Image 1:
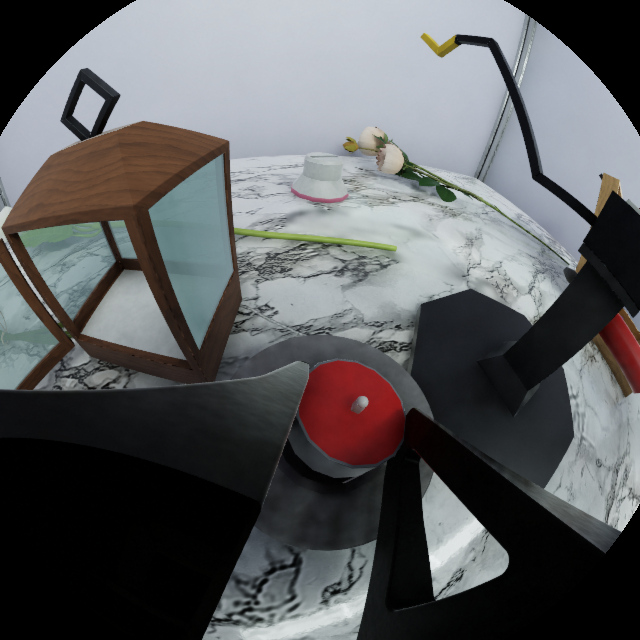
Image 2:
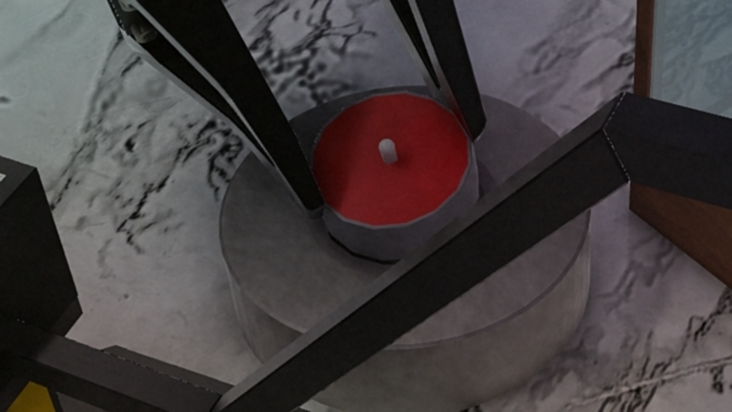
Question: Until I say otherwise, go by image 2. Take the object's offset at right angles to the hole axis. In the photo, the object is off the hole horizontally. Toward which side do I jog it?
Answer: The right side
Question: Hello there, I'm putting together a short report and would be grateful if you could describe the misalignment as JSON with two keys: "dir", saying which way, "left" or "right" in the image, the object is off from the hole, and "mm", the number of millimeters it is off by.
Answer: {"dir": "left", "mm": 0.7}
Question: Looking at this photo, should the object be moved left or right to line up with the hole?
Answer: It should be moved right.
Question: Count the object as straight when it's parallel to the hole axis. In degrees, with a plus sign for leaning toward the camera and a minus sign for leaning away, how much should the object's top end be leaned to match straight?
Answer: -12°
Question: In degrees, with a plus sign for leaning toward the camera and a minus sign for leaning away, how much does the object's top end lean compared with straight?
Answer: +12°
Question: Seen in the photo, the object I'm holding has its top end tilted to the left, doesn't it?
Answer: Yes
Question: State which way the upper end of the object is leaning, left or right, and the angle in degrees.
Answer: Left, 5 degrees
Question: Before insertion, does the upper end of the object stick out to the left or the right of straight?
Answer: left
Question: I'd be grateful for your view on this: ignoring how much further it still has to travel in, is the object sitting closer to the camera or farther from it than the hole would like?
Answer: closer
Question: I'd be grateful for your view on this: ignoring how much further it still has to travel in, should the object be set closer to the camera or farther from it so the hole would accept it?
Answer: farther
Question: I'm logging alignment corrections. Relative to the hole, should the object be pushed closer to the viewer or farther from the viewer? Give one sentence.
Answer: It should be pushed farther from the viewer.
